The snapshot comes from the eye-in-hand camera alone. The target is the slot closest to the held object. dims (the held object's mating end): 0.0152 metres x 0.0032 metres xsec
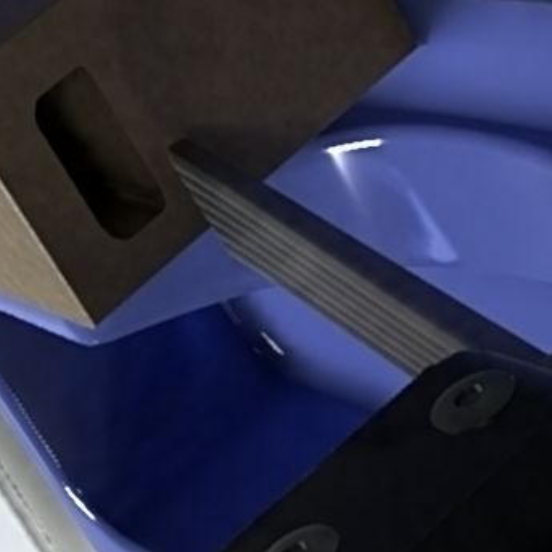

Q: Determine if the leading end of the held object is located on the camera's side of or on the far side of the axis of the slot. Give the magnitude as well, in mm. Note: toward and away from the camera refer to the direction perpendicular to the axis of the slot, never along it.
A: far side, 8.6 mm

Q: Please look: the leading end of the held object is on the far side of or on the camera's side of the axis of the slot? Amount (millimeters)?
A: far side, 8.6 mm

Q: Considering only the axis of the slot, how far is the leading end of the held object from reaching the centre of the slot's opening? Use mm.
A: 9.9 mm

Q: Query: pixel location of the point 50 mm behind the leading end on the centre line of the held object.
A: (384, 310)

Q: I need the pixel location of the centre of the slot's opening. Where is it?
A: (99, 157)

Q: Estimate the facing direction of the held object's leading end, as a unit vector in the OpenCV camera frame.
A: [-0.24, -0.18, 0.96]

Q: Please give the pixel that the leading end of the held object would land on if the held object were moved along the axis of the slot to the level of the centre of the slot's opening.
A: (159, 185)

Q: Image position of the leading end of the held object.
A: (204, 196)

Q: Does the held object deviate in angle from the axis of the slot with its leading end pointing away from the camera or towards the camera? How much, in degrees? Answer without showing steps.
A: away, 12.3 degrees

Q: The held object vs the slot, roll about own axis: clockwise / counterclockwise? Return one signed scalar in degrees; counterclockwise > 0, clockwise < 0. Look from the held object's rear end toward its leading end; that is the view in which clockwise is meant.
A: -0.4

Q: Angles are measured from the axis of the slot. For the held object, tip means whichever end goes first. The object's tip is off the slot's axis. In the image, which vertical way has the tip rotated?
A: Up
